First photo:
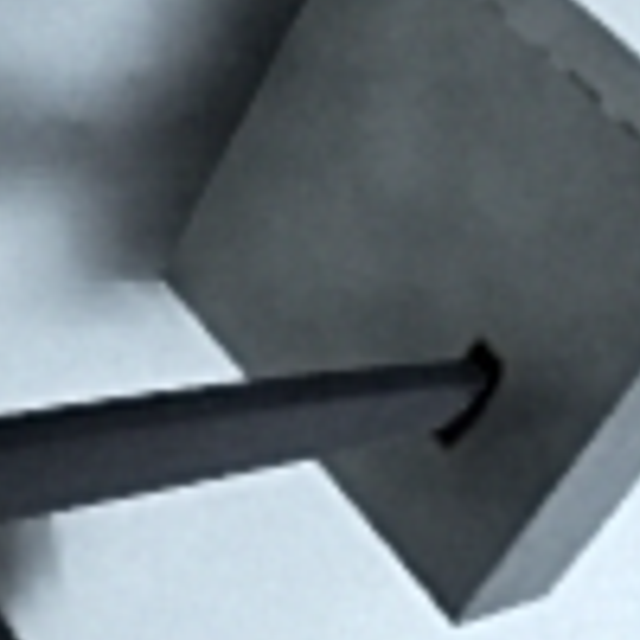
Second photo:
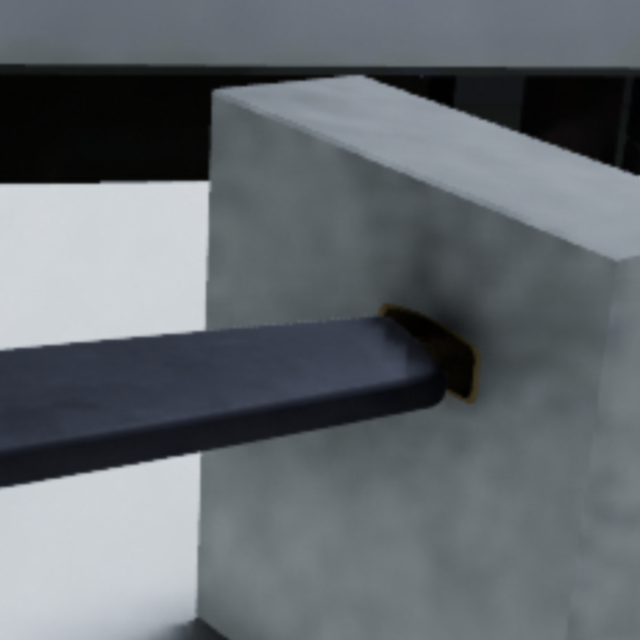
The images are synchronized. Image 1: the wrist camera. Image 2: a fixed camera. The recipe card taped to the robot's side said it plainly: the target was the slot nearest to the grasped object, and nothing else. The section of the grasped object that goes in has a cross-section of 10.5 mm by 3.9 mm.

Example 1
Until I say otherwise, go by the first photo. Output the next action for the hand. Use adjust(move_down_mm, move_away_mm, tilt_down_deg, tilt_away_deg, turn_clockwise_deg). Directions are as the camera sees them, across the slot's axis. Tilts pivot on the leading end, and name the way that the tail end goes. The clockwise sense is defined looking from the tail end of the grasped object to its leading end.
adjust(0.1, -0.6, 0, 5, -14)

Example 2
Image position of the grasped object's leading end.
(454, 397)

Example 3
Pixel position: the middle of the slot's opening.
(464, 396)

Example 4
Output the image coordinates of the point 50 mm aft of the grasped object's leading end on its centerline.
(104, 457)

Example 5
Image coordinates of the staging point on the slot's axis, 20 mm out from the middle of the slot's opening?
(332, 420)

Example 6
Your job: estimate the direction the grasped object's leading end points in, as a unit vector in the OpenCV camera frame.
[0.71, -0.14, 0.69]

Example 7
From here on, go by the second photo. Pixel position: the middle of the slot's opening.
(427, 349)

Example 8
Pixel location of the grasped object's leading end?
(421, 357)

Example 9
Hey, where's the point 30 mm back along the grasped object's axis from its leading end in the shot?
(88, 400)

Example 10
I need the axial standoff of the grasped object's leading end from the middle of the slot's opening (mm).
1 mm

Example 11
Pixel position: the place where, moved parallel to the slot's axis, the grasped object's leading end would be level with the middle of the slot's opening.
(429, 355)

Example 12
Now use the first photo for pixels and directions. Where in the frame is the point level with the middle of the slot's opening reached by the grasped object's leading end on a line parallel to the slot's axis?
(460, 396)

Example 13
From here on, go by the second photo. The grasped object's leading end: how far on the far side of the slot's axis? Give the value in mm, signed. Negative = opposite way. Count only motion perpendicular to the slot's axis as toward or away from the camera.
0
